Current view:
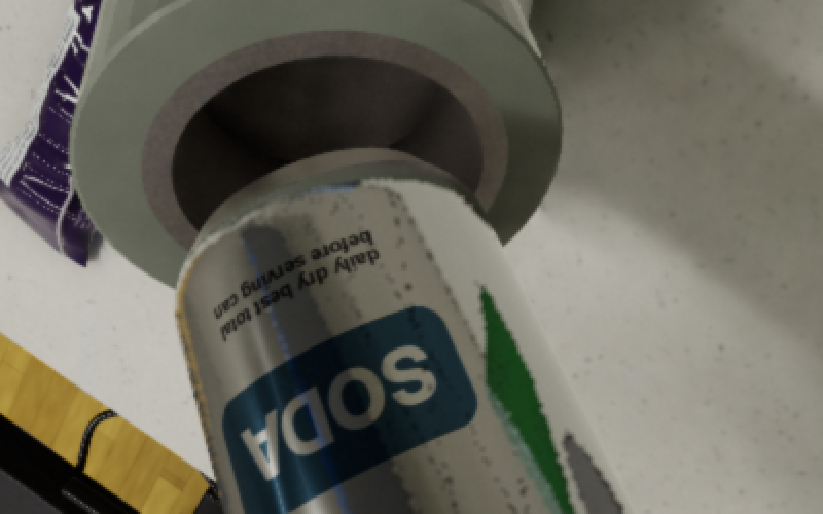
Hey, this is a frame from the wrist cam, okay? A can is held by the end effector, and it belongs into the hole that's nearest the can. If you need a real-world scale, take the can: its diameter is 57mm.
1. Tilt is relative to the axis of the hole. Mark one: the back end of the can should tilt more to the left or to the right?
left

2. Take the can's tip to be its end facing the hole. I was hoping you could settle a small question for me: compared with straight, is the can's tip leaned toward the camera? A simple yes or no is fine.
Yes

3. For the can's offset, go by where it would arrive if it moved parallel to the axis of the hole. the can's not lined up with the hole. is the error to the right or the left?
to the left

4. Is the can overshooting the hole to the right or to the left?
left
